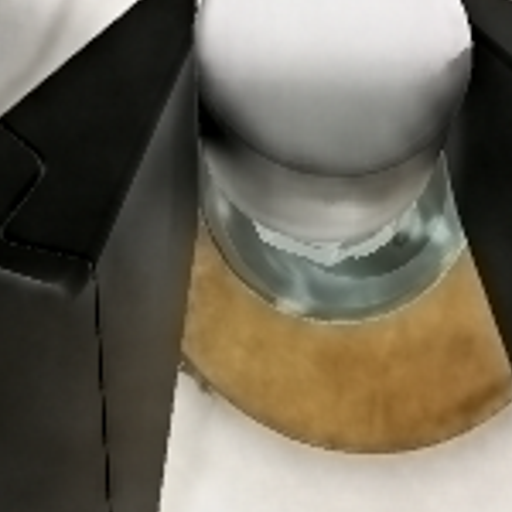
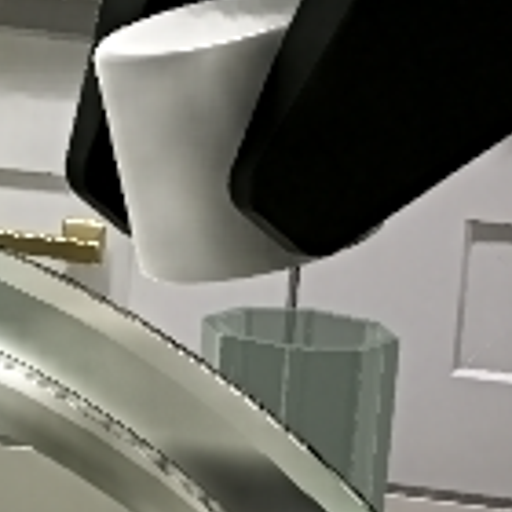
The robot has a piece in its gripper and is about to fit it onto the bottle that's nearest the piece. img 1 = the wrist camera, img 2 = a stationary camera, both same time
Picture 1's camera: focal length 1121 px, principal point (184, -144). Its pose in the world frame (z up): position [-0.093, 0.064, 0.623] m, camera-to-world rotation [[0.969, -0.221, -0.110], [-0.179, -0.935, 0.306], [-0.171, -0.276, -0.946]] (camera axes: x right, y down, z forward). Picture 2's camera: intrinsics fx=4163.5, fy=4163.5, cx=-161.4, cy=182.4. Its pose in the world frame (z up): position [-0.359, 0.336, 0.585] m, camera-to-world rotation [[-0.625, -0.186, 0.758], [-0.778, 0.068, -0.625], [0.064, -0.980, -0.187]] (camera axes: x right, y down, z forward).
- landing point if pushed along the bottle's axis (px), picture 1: (322, 125)
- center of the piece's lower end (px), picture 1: (318, 120)
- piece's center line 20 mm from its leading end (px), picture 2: (216, 32)
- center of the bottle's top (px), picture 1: (320, 171)
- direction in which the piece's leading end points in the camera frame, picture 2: [0.23, 0.95, 0.21]
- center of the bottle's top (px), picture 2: (300, 328)
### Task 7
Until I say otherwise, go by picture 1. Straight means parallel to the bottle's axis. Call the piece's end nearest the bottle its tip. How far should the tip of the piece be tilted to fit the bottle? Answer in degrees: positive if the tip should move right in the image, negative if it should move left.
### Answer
+7°
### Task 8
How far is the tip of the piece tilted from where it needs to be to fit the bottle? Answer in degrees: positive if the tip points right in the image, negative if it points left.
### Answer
-7°
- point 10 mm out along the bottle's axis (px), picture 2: (309, 221)
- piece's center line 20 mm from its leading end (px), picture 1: (331, 38)
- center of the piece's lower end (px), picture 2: (264, 243)
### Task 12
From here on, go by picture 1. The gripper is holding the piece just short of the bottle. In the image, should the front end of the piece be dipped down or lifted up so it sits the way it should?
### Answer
up
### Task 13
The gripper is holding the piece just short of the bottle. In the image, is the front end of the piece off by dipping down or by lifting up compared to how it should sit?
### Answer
down
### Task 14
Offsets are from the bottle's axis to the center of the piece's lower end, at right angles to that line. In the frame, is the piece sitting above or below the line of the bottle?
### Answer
Above
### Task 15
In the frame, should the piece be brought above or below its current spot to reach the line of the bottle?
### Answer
Below
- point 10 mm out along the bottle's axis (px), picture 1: (314, 170)
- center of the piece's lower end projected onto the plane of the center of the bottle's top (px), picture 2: (256, 329)
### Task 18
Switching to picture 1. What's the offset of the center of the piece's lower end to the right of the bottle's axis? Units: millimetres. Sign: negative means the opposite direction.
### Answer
0.3
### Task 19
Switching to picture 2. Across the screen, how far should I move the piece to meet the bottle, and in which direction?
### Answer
3.9 mm to the right
